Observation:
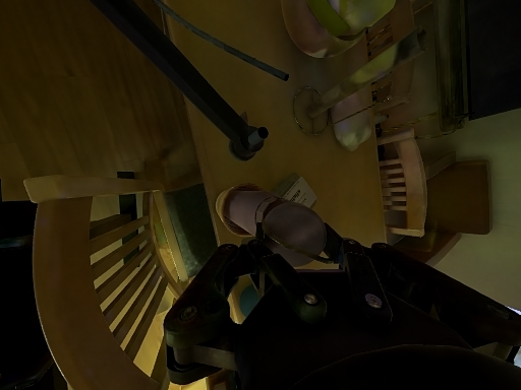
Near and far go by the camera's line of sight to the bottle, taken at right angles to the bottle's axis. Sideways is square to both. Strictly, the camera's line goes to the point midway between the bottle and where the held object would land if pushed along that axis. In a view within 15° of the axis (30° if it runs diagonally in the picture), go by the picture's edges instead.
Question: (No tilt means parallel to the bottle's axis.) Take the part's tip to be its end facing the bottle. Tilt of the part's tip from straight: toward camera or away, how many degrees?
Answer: Away, 20°
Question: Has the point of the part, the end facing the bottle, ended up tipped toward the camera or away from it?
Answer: Away from it
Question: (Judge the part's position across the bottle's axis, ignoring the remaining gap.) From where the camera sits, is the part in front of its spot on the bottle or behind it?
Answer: in front
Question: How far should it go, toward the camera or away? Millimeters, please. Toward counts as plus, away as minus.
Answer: -7.0 mm
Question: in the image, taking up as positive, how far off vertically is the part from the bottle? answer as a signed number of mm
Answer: -8.8 mm
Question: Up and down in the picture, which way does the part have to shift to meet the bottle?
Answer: Up
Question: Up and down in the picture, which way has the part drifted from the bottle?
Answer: Down
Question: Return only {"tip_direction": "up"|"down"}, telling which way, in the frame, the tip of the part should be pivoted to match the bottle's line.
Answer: {"tip_direction": "down"}
